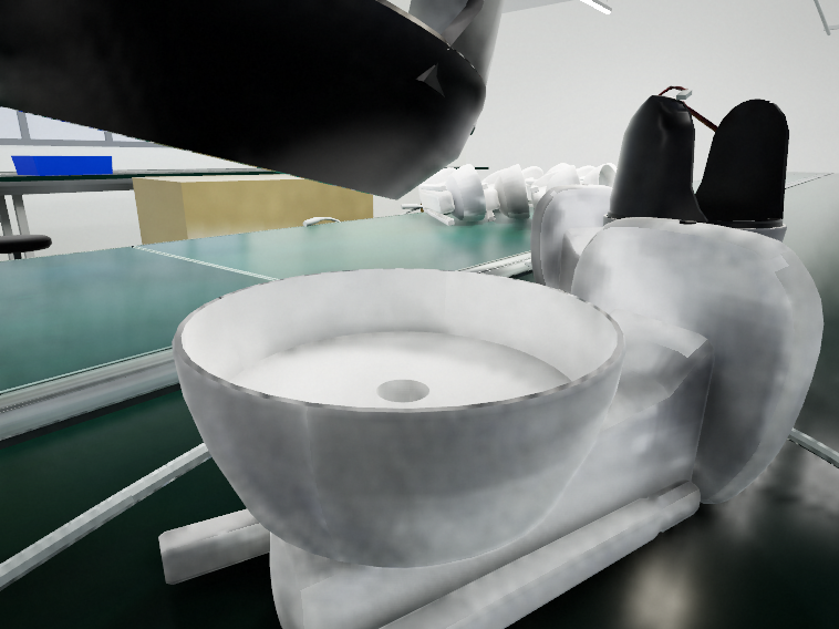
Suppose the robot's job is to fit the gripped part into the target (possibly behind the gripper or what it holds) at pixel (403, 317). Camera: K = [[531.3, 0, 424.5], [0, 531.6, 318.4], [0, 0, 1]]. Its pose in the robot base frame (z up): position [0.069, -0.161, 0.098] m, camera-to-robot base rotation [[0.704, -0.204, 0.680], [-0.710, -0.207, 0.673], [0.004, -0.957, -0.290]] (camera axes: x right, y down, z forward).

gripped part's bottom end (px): (216, 157)
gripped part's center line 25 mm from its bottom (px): (238, 2)
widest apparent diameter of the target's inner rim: 434 px
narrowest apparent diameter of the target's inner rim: 133 px
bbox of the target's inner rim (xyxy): [183, 275, 617, 407]
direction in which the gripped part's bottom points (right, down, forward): [-0.22, 0.95, 0.20]
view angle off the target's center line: 73.3°
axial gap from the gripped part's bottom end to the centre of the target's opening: 33 mm
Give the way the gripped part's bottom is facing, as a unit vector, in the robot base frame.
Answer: [-0.22, 0.09, -0.97]
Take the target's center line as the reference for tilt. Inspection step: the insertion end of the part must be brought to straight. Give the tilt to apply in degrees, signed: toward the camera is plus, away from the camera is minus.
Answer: -2.5°
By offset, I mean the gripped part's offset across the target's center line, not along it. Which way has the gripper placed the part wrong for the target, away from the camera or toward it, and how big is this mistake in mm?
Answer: Toward the camera, 7 mm.
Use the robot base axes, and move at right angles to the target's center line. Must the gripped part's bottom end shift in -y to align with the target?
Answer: yes
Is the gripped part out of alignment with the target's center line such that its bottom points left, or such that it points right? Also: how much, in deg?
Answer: left, 13.5°
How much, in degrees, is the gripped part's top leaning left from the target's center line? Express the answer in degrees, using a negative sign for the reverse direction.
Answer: -13.5
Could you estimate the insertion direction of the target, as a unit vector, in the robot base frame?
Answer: [0.00, 0.00, -1.00]
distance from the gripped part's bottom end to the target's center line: 34 mm
